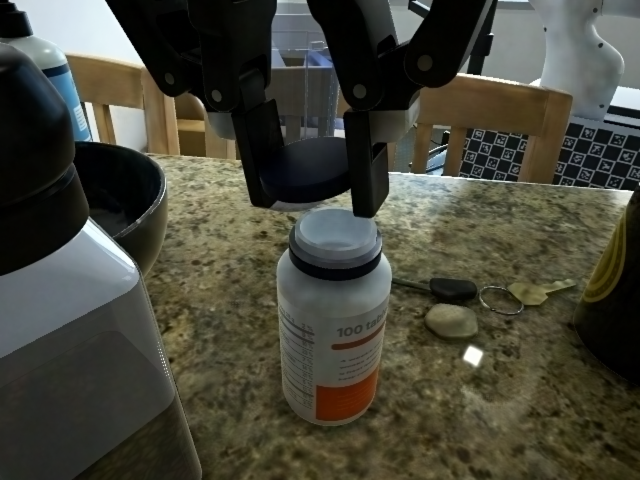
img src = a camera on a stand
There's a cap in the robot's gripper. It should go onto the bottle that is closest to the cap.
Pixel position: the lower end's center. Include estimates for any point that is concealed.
(313, 174)
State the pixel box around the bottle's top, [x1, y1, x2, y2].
[295, 206, 377, 250]
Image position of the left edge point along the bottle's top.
(294, 225)
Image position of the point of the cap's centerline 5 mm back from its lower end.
(311, 162)
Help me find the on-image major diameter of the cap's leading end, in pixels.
104 px
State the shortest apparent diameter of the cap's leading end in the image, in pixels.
50 px
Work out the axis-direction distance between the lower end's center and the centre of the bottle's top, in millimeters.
22.7 mm
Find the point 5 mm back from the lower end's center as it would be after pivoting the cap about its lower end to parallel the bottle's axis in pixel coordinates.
(313, 162)
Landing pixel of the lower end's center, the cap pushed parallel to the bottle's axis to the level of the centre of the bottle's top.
(313, 226)
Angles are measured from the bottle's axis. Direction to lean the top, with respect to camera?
Away from the camera.
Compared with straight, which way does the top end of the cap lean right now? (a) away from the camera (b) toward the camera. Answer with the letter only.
b
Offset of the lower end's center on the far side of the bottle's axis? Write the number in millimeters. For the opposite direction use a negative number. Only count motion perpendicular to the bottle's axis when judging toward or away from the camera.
-0.2
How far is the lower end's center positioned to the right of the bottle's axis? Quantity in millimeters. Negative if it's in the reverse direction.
-9.2
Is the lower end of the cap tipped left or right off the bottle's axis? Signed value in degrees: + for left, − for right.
-11
